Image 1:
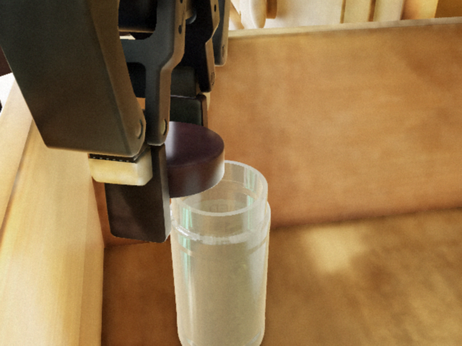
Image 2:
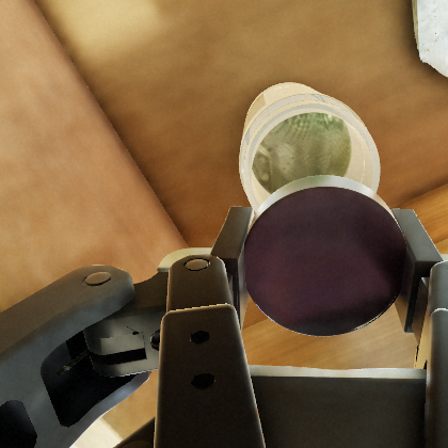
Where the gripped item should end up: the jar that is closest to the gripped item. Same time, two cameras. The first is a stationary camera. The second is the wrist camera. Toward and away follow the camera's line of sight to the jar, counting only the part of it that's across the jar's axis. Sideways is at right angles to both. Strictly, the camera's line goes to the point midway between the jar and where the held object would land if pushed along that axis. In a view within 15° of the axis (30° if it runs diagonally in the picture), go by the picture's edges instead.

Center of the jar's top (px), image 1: [219, 185]
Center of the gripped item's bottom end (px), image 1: [168, 170]
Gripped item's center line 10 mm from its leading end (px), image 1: [167, 147]
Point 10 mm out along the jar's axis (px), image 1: [218, 164]
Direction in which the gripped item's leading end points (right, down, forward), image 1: [-0.03, 0.89, 0.46]
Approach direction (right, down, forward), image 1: [0.01, 0.83, 0.56]
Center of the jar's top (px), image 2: [313, 177]
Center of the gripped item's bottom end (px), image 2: [322, 250]
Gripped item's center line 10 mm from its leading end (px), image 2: [324, 265]
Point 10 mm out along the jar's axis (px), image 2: [318, 187]
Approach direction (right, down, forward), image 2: [-0.11, -0.45, 0.89]
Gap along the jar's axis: 0.58 cm
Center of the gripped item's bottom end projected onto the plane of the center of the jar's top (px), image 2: [319, 242]
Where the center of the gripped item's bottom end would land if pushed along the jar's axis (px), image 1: [169, 182]
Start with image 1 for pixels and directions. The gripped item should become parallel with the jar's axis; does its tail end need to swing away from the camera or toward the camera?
Toward
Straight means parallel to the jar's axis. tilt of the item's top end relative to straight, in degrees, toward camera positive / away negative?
-6°
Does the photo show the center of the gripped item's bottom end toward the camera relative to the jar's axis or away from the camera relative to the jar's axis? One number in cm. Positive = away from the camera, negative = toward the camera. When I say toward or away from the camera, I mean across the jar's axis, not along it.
0.41
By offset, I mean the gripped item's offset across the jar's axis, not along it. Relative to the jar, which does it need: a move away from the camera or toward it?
toward
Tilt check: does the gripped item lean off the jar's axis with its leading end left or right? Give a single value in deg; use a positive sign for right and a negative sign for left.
-3
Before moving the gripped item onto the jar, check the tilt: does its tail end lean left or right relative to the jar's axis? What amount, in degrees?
Right, 3°
